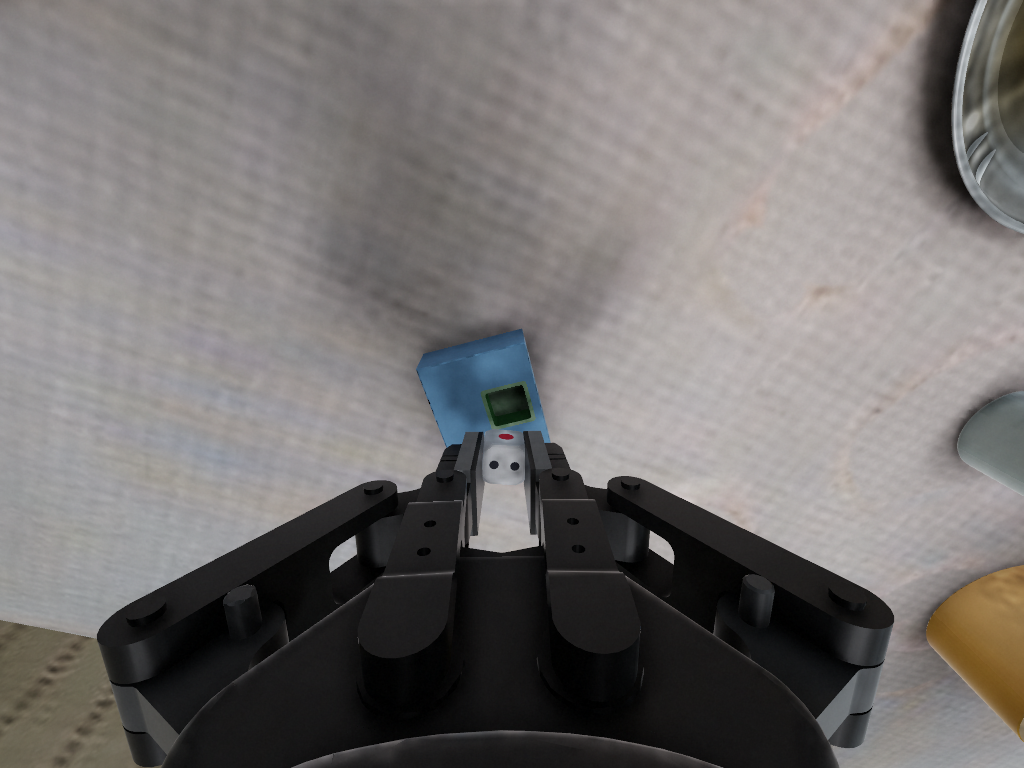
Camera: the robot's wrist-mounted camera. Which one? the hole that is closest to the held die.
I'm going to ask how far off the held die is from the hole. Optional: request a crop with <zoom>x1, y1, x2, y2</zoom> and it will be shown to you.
<zoom>450, 350, 600, 500</zoom>
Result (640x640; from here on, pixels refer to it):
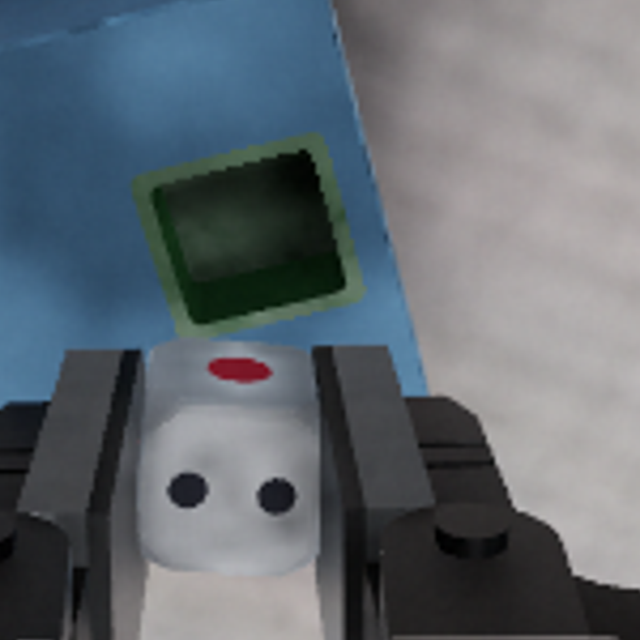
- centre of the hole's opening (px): (249, 240)
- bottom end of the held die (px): (229, 418)
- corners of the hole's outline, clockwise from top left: (147, 187), (310, 147), (349, 290), (191, 327)
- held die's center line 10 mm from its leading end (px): (231, 465)
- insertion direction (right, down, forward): [-0.03, -0.42, 0.91]
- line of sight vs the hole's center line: 28°
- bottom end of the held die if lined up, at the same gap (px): (255, 348)
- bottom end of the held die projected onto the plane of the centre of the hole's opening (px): (227, 304)

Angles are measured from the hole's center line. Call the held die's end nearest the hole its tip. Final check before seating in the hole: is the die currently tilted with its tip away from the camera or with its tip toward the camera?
It is tilted with its tip 10° away from the camera.

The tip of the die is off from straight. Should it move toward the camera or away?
toward

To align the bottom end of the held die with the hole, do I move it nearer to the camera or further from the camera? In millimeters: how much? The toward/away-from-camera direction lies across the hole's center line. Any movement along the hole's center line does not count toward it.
7.6 mm nearer

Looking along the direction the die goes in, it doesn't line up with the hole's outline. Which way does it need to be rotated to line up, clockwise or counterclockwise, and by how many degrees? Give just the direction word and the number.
counterclockwise 20

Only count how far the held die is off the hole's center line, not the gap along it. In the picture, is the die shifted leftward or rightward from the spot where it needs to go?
It's shifted leftward.

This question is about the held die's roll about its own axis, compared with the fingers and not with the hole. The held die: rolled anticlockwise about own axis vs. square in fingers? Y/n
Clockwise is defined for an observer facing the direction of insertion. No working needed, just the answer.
no
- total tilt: 10°
